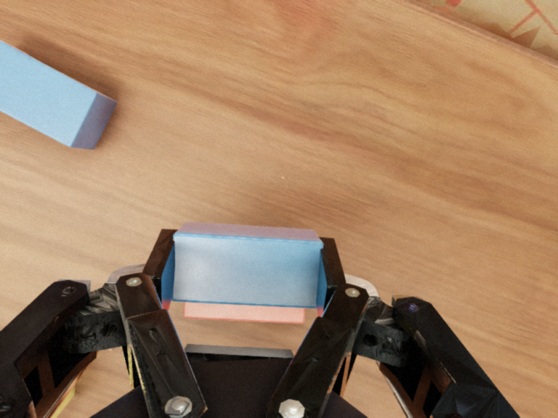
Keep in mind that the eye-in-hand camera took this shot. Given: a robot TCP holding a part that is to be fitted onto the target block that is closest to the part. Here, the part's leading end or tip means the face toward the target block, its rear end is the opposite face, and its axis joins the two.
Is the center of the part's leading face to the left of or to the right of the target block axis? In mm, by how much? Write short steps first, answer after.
Leading end at (248, 255), target block at (245, 292)
Gap along the axis ≈ 10.3 mm
Pushed straight on, it lands at (249, 250)
Its miss has a component of 4.6 px right
Scale that way ≈ 2.06 px/mm
Offset = 4.6 / 2.06 = 2.2 mm
Answer: 2.2 mm right
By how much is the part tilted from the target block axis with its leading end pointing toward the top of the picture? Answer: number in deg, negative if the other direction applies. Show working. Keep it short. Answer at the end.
Leading end at (248, 255)
20 mm back along its center line: (247, 265)
If it were straight, that would be at (246, 264)
The difference has a component of 1.4 px toward the bottom of the picture
At about 2.36 px/mm, that's 1.4 / 2.36 = 0.6 mm
Its rear end leans asin(0.6 / 20) = 2° that way, so its leading end points toward the top of the picture
Answer: 2
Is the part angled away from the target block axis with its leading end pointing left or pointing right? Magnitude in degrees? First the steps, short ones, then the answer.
Leading end at (248, 255)
20 mm back along its center line: (247, 265)
If it were straight, that would be at (246, 264)
The difference has a component of 1.1 px right
At about 2.4 px/mm, that's 1.1 / 2.4 = 0.5 mm
Its rear end leans asin(0.5 / 20) = 1° that way, so its leading end points left
Answer: 1 deg left
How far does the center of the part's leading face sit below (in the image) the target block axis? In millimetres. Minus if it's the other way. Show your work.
Leading end at (248, 255), target block at (245, 292)
Gap along the axis ≈ 10.3 mm
Pushed straight on, it lands at (249, 250)
Its miss has a component of 41.8 px toward the top of the picture
Scale that way ≈ 2.02 px/mm
Offset = 41.8 / 2.02 = 20.7 mm
Answer: -20.7
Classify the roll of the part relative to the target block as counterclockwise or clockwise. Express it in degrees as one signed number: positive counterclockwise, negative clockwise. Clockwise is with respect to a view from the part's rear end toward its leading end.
-1
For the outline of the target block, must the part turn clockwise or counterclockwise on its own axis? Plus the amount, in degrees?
1 deg counterclockwise
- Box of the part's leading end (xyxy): [181, 221, 315, 288]
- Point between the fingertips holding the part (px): (249, 246)
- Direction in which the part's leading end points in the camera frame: [-0.05, -0.12, 0.99]
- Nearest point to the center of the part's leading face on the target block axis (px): (243, 298)
